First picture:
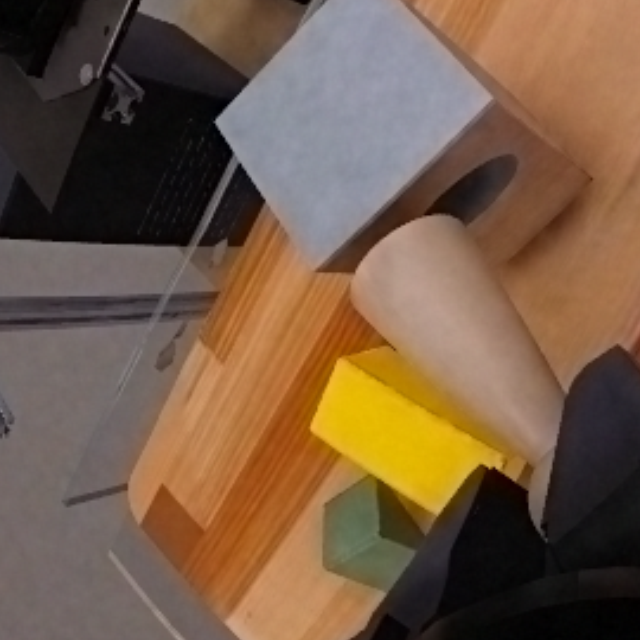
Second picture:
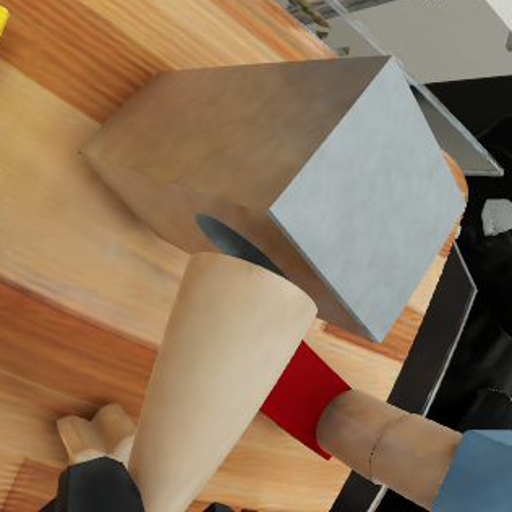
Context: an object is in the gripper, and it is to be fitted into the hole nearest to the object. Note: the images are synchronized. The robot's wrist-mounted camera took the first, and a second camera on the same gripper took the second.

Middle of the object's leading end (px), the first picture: (410, 267)
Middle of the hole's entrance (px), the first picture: (465, 202)
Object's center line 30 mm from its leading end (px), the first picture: (513, 394)
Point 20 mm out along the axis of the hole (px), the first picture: (529, 276)
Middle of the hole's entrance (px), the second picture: (243, 256)
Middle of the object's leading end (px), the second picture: (251, 288)
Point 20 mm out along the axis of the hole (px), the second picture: (185, 325)
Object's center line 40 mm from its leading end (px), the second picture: (151, 502)
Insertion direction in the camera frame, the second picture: [0.61, -0.68, 0.41]
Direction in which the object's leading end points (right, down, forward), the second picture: [0.37, -0.73, 0.57]
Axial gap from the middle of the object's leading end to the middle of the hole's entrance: 8.6 mm
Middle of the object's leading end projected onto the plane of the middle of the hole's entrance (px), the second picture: (281, 250)
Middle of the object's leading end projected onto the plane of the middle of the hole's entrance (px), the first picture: (381, 230)
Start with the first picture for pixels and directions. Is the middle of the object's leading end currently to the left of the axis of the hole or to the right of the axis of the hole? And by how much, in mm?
Left, 15.6 mm
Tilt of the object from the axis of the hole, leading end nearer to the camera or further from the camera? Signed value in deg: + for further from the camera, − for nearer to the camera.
16
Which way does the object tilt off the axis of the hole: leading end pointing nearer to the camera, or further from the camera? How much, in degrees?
Further, 16°
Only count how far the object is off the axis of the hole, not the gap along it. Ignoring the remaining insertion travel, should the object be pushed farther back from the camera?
Yes.
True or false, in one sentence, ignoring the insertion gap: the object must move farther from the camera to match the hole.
True, it must move farther from the camera.
